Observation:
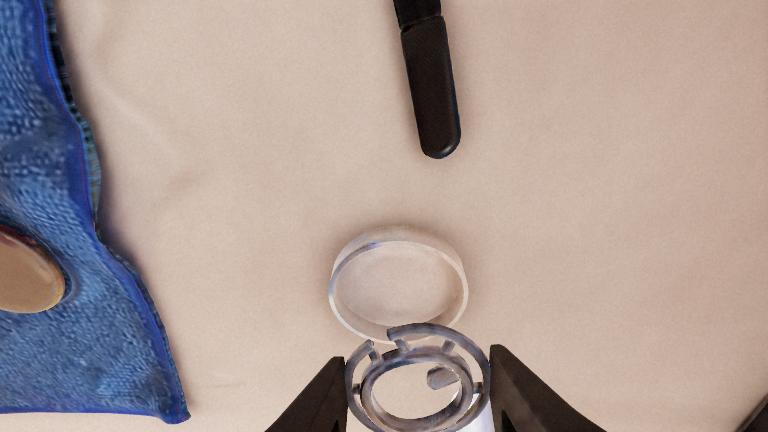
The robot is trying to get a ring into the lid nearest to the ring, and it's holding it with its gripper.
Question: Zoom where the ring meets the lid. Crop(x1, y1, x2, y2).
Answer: crop(170, 52, 550, 432)
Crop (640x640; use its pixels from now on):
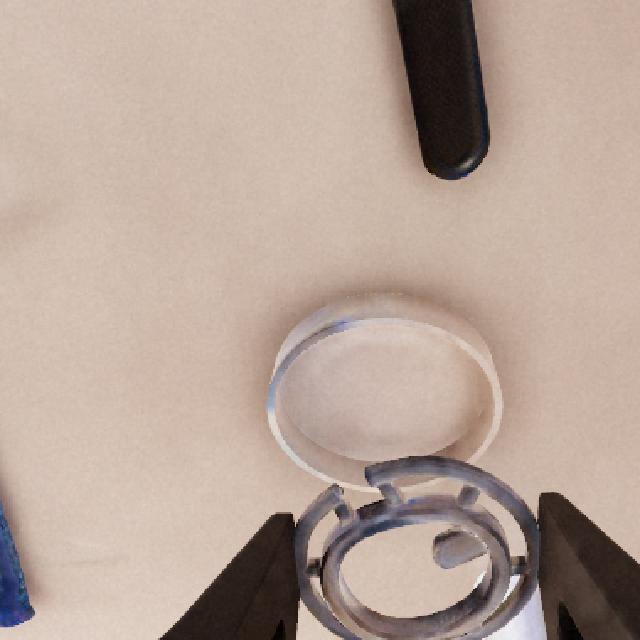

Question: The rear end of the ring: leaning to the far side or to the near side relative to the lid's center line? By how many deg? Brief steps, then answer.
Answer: If it were straight, the ring would be seen about 54° from end-on
It's seen about 46° from end-on
Its rear end leans 54 - 46 = 8° to the near side, so its leading end points to the far side
Final answer: Near side, 8°

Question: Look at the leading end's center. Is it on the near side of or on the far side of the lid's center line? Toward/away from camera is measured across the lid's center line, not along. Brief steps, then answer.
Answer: Leading end at (411, 555), lid at (384, 413)
Gap along the axis ≈ 37.0 mm
Pushed straight in, it lands at (403, 392)
Its miss has a component of 19.9 px to the near side
Scale that way ≈ 3.72 px/mm
Offset = 19.9 / 3.72 = 5.3 mm
Final answer: Near side

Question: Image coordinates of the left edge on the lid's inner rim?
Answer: (274, 415)

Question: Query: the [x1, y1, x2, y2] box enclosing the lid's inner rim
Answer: [274, 324, 494, 488]

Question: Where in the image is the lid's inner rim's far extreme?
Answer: (387, 488)

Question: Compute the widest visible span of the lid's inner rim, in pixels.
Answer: 220 px

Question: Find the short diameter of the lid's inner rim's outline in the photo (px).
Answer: 162 px

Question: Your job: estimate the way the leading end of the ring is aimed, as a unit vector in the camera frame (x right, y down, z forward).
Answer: [0.03, -0.42, 0.91]
